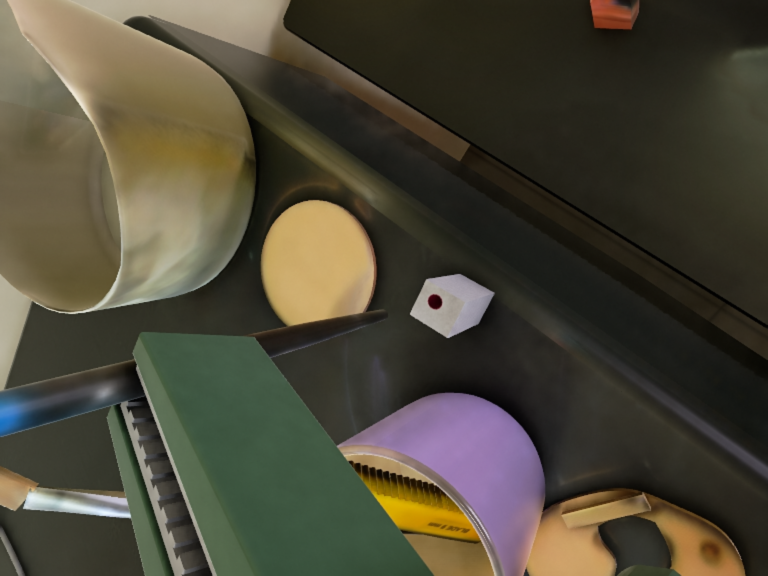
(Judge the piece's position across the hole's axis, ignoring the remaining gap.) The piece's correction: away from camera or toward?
Toward the camera.
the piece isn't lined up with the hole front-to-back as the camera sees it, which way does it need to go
forward, toward the camera
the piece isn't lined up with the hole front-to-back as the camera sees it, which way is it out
back, away from the camera
